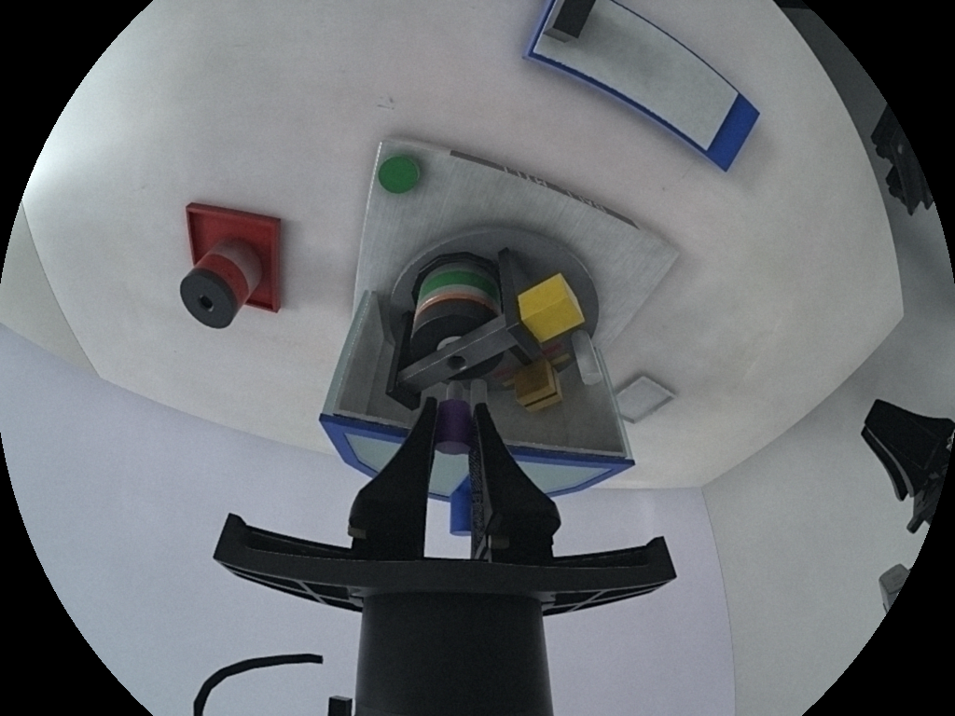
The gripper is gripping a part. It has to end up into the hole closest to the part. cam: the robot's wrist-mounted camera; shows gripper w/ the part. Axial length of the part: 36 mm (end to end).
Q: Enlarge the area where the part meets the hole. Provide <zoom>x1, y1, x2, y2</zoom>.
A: <zoom>400, 320, 520, 440</zoom>
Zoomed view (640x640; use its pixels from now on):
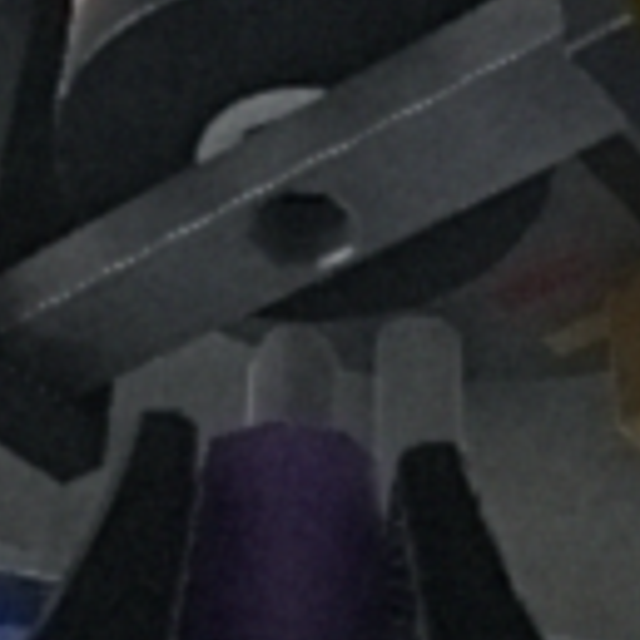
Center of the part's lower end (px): [296, 340]
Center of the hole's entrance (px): [302, 231]
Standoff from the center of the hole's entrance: 10.3 mm
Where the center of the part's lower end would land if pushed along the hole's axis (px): [299, 259]
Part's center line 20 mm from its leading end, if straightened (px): [289, 515]

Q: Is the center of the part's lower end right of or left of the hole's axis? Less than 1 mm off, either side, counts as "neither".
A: neither

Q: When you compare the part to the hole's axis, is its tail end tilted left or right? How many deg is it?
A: 1 degree left

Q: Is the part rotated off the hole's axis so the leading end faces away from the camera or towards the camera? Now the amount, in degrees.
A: 4 degrees towards

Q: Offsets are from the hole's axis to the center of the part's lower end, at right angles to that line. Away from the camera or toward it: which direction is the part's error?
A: Away from the camera.
